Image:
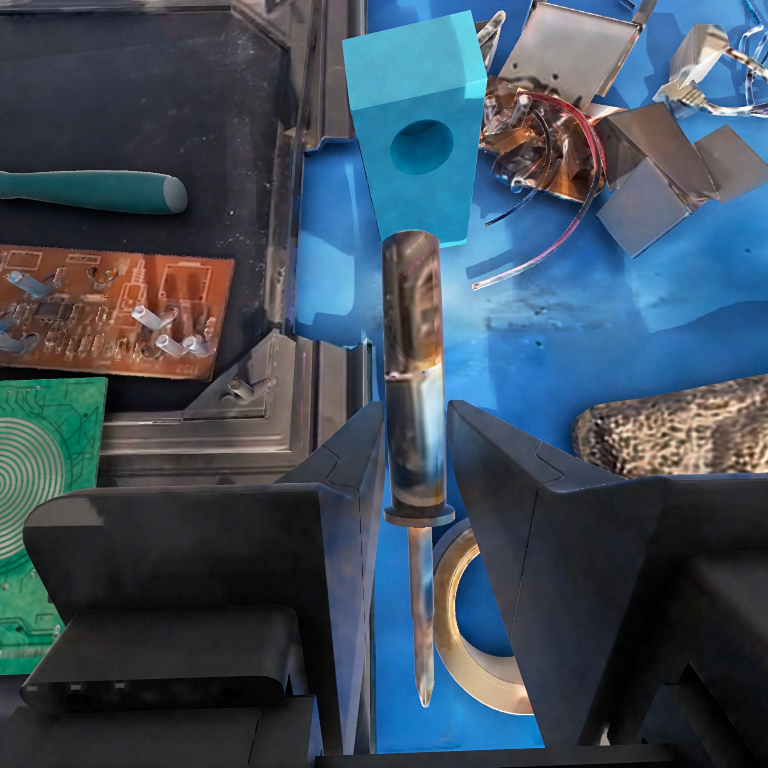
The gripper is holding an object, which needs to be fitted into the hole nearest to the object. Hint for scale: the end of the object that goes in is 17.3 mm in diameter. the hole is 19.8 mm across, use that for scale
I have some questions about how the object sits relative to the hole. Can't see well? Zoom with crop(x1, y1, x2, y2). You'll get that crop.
crop(200, 0, 660, 460)
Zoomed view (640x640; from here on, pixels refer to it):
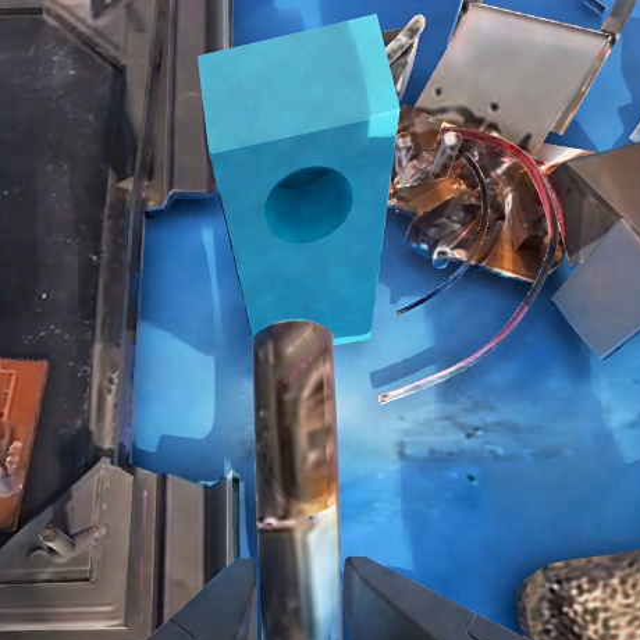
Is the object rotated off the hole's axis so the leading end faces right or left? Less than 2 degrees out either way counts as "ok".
Right
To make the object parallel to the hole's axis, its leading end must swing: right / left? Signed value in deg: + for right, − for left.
-7
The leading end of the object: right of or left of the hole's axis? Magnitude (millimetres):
7.7 mm left
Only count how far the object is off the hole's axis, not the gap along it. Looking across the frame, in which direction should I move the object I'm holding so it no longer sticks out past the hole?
To the right.
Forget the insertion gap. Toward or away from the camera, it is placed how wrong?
Too far away from the camera
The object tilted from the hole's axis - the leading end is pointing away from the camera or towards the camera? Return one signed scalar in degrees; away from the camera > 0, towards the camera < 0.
-10
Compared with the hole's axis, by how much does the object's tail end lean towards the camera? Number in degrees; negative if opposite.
-10
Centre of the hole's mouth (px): (308, 208)
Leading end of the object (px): (292, 333)
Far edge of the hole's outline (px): (312, 242)
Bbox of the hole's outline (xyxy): [263, 166, 352, 243]
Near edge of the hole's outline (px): (303, 168)
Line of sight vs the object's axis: 65 degrees
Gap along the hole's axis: 29.0 mm
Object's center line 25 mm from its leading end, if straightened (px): (308, 440)
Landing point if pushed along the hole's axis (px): (275, 223)
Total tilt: 12 degrees
